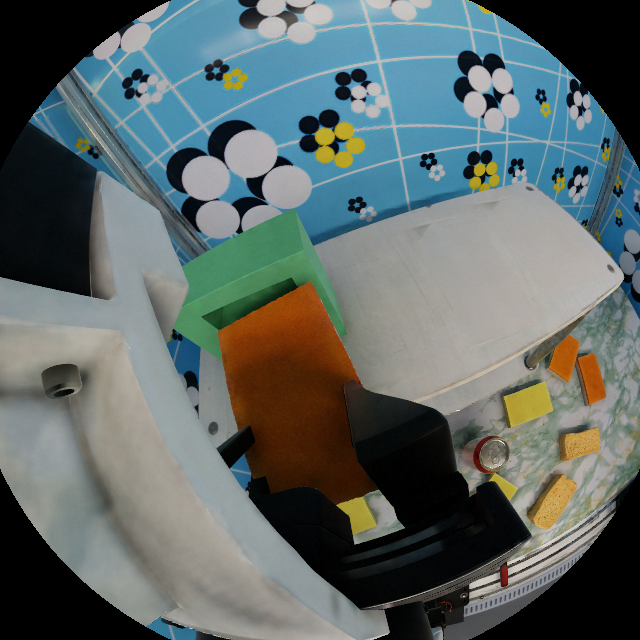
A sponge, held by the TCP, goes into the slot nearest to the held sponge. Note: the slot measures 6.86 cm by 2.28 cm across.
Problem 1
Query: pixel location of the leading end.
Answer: [268, 314]
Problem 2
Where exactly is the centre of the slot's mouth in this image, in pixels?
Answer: [251, 308]
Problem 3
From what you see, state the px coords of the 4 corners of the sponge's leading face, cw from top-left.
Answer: [217, 331], [310, 280], [320, 297], [235, 342]
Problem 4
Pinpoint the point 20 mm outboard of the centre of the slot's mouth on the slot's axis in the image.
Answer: [251, 333]
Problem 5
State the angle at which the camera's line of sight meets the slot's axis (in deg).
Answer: 50 deg
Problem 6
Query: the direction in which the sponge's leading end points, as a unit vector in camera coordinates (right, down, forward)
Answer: [-0.36, -0.80, 0.49]
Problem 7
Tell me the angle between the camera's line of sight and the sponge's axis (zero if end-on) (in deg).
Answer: 55 deg
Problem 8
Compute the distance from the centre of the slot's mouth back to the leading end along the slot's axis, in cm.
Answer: 0.72 cm
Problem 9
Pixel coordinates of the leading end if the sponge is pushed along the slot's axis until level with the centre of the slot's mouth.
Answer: [268, 305]
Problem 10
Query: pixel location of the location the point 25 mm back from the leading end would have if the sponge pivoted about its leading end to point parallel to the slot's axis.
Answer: [271, 348]
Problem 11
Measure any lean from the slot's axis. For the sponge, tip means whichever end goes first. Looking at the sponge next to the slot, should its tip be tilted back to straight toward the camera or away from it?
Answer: Its tip should be tilted back away from the camera.
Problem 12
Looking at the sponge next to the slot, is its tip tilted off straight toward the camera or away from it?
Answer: Its tip is tilted off toward the camera.
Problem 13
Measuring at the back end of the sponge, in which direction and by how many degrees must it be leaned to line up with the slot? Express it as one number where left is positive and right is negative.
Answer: +11°
